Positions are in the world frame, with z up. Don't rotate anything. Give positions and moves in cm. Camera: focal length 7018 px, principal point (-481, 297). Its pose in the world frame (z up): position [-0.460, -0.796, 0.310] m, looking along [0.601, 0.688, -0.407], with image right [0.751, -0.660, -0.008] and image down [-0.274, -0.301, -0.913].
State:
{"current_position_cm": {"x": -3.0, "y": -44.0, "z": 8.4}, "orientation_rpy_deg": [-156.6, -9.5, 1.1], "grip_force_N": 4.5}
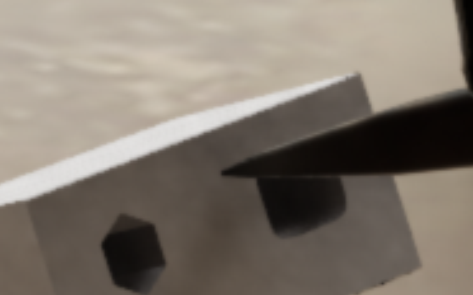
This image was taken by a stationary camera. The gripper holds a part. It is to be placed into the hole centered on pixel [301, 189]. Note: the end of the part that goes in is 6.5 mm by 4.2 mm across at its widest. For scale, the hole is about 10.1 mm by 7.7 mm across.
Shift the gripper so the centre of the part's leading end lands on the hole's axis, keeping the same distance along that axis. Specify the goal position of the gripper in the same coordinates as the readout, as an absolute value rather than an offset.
{"x": -2.2, "y": -44.2, "z": 8.0}
